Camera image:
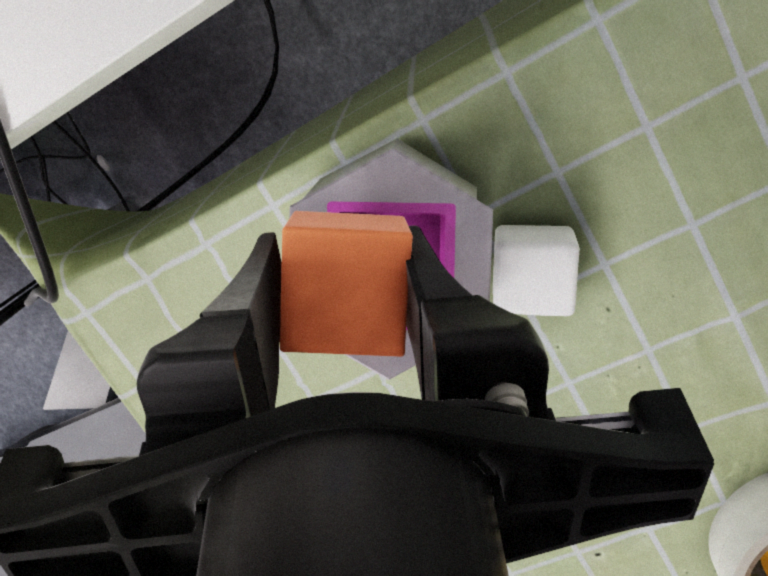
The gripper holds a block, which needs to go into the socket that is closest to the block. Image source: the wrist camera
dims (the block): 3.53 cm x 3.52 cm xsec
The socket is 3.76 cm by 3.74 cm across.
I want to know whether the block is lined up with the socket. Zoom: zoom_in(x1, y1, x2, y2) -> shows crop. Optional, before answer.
zoom_in(180, 120, 500, 440)
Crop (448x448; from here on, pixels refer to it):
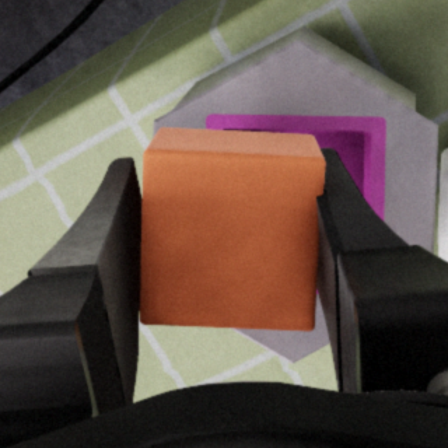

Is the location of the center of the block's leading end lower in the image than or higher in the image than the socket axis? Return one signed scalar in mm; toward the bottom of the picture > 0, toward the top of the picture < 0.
-1.7

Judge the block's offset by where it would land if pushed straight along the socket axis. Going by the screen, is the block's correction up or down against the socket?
The correction is down on the screen.

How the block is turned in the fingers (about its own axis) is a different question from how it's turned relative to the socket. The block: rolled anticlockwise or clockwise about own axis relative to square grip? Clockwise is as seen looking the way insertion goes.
Clockwise

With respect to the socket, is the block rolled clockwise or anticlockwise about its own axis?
Clockwise

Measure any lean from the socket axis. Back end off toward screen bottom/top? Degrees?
Toward screen bottom, 6°
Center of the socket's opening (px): [295, 205]
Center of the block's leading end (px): [234, 206]
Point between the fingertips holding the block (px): [230, 198]
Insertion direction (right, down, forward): [-0.04, -0.13, 0.99]
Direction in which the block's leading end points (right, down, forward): [-0.04, -0.23, 0.97]

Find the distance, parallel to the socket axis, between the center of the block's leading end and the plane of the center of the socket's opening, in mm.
Hard to tell from nearly end-on: about 15 to 41 mm. A look from the side would settle it.
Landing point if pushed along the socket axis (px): [234, 198]
